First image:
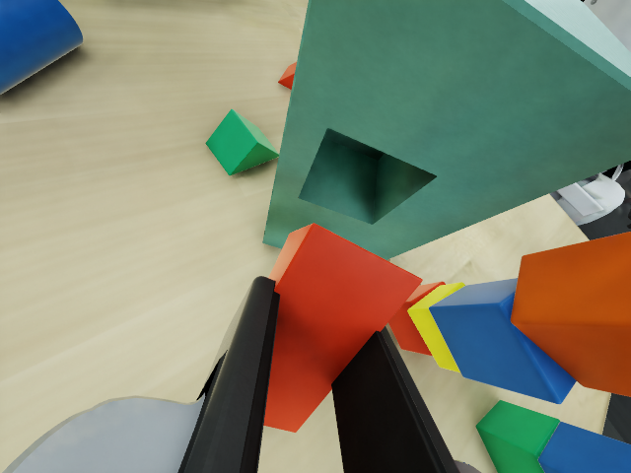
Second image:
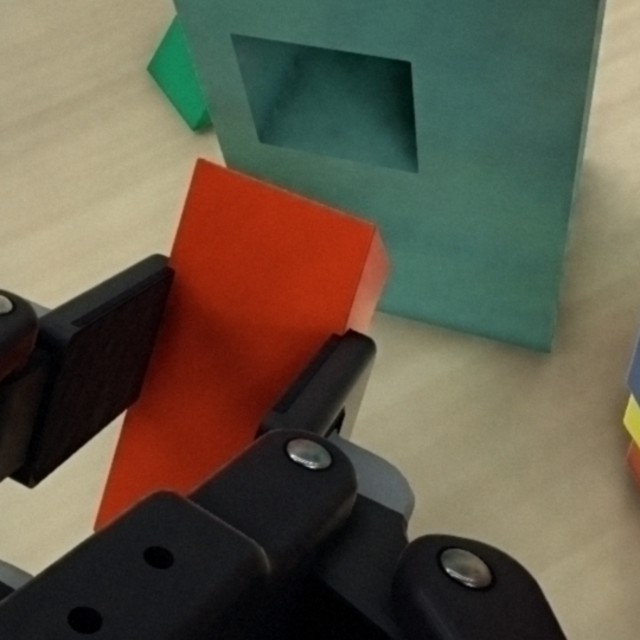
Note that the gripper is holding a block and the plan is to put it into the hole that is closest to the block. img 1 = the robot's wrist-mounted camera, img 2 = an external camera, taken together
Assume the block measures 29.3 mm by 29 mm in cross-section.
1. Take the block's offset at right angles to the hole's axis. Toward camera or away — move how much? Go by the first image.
3.8 mm toward the camera.

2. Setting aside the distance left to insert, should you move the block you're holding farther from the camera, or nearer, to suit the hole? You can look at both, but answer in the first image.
Nearer

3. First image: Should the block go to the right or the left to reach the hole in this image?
The right

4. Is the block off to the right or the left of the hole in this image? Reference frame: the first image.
The left

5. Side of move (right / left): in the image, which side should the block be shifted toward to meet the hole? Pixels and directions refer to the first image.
Right

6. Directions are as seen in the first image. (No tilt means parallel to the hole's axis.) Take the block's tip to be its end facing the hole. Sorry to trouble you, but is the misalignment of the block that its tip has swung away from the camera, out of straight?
No

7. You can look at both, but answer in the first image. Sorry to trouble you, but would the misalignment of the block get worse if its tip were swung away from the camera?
No

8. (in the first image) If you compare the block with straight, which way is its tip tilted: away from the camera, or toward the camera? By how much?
Toward the camera, 12.9 degrees

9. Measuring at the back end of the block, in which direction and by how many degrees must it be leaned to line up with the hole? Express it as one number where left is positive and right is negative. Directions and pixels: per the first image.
-13.8°

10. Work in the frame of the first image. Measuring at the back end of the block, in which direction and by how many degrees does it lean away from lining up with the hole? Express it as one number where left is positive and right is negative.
+13.8°
